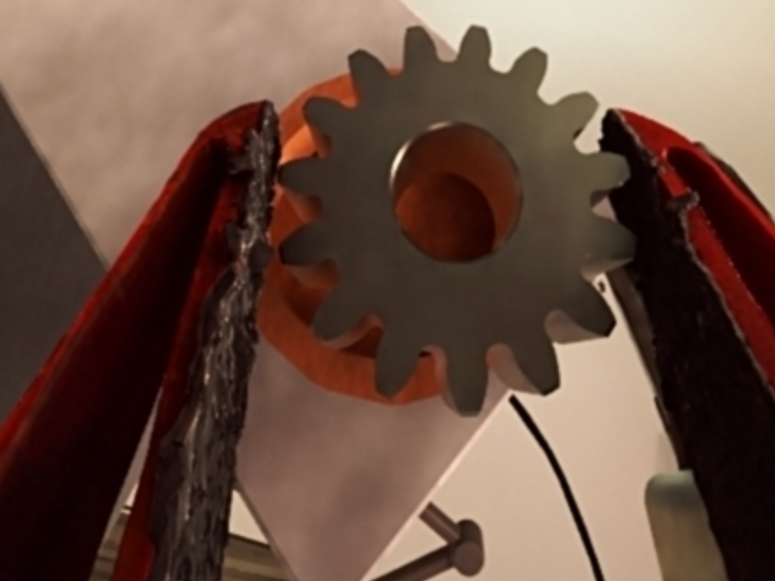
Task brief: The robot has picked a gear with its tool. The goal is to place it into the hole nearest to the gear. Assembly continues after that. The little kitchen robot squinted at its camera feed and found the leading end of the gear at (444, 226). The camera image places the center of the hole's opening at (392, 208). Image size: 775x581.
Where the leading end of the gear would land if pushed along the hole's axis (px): (433, 258)
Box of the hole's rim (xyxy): [263, 91, 519, 360]
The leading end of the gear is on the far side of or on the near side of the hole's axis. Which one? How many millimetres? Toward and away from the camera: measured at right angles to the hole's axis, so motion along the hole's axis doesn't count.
5.6 mm to the near side
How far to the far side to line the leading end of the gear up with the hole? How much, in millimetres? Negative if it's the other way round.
5.6
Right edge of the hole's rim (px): (520, 249)
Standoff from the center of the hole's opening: 14.8 mm
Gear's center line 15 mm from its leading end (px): (450, 206)
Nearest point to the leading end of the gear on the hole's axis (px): (399, 173)
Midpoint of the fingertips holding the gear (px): (442, 148)
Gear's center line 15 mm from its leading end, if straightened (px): (457, 186)
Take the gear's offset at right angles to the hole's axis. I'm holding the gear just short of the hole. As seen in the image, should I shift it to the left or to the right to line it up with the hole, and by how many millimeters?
To the left, 8.5 mm
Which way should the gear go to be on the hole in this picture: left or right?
left
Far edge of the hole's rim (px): (424, 94)
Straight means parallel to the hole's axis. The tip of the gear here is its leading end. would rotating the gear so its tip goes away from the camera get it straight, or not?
no
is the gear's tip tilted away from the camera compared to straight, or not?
yes
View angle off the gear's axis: 9.6°
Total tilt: 10.3°
